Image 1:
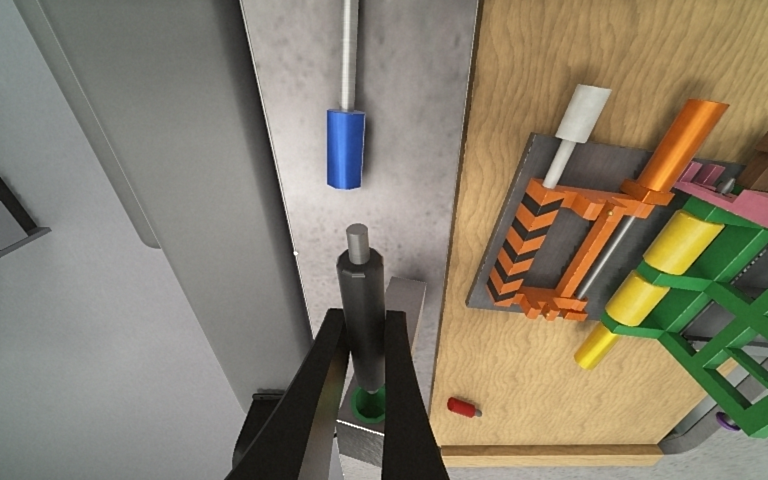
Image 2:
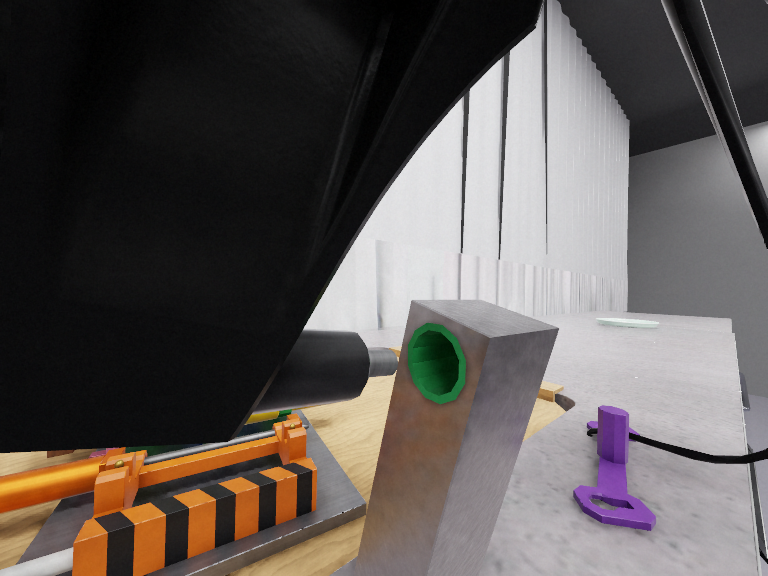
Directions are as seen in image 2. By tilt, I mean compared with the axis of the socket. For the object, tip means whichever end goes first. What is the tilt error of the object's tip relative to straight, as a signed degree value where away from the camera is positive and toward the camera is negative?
+5°
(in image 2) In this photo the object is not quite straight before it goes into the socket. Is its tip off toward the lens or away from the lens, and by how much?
Away from the lens, 5°
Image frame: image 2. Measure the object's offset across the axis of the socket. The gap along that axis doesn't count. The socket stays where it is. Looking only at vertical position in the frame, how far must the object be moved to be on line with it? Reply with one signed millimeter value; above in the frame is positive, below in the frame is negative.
-1.8 mm
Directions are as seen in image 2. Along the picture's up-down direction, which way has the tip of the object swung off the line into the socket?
Downward
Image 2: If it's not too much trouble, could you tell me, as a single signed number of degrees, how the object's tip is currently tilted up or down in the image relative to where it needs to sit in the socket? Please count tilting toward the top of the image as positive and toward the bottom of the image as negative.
-5°
